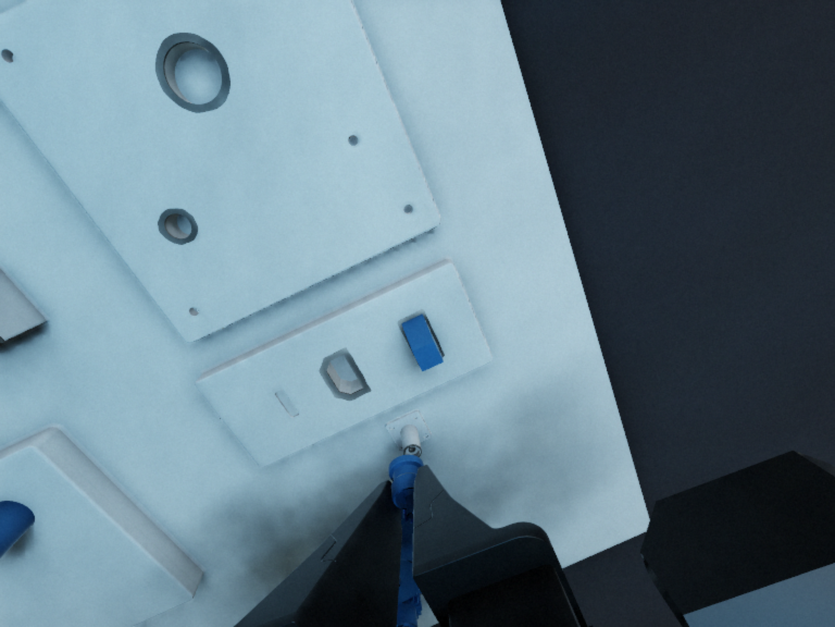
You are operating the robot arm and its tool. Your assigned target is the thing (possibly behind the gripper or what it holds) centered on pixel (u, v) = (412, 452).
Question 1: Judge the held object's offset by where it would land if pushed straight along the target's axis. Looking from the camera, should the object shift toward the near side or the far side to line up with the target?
Far side

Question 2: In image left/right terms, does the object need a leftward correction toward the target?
No

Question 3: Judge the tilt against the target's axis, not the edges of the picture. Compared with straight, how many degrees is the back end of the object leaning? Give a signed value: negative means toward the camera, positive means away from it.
+8°

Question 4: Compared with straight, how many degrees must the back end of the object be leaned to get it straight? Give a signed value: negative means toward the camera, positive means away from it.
-8°

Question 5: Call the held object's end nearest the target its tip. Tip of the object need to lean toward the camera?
No
